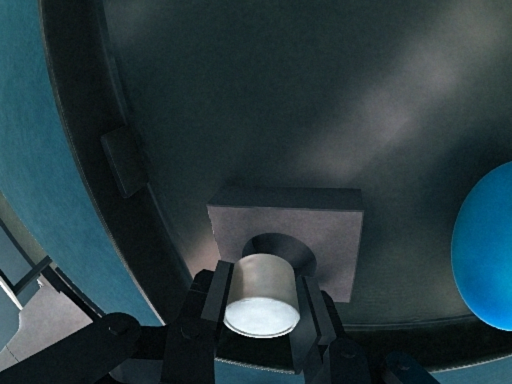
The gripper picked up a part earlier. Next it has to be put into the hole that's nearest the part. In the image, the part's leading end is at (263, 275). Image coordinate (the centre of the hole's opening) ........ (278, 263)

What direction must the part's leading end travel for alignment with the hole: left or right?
right
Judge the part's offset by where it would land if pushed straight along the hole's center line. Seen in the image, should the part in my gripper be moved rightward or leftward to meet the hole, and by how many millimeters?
Rightward, 5 mm
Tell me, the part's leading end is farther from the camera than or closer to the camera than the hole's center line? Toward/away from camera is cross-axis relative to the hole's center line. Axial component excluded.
farther
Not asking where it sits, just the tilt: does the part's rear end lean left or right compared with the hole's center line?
right
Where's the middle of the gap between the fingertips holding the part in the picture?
(262, 296)
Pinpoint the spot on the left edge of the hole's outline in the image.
(242, 251)
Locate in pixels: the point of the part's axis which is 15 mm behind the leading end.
(261, 302)
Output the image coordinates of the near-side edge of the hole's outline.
(288, 235)
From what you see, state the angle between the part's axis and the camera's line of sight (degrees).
48
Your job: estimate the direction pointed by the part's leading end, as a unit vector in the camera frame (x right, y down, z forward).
[0.06, -0.49, 0.87]
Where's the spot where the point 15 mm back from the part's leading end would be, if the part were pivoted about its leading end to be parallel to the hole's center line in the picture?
(253, 301)
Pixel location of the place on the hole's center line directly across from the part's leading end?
(275, 272)
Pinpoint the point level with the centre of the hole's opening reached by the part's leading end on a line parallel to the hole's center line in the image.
(266, 266)
